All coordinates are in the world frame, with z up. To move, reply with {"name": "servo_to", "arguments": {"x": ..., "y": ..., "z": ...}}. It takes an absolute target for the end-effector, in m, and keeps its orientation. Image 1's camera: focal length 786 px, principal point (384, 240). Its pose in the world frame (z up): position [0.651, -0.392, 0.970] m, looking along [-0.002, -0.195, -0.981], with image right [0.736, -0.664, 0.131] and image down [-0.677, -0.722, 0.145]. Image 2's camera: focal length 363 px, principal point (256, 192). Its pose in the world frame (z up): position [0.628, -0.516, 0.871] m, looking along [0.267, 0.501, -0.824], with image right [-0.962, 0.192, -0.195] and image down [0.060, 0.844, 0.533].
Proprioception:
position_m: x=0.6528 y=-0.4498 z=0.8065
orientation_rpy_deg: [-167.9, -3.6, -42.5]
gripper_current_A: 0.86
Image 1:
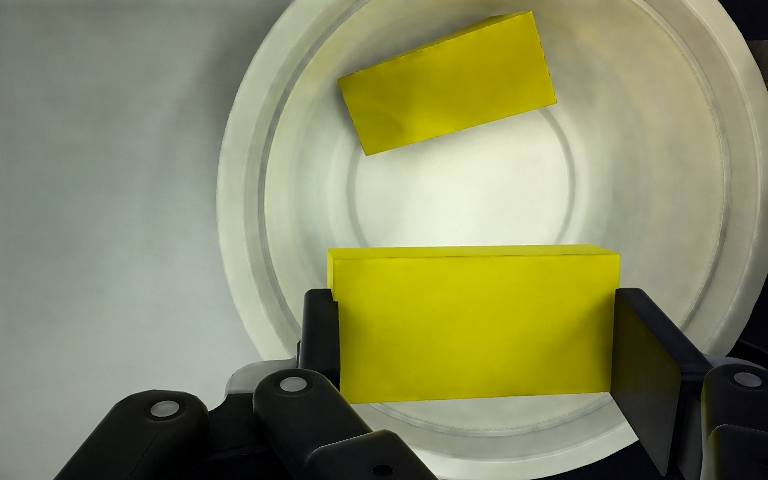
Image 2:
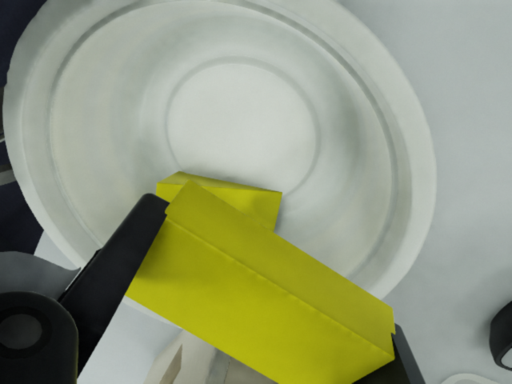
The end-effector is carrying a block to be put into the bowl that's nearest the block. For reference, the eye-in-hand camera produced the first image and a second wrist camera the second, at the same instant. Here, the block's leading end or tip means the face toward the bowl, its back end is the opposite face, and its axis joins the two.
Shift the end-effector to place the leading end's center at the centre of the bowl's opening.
{"name": "servo_to", "arguments": {"x": 0.6817, "y": -0.4501, "z": 0.7712}}

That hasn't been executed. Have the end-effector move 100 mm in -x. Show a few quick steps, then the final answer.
Now at x=0.6528 y=-0.4498 z=0.8065
Move by x=-0.1000 y=0.0000 z=0.0000
x: 0.6528 - 0.1000 = 0.5528
y: -0.4498 + 0.0000 = -0.4498
z: 0.8065 + 0.0000 = 0.8065
So: {"name": "servo_to", "arguments": {"x": 0.5528, "y": -0.4498, "z": 0.8065}}
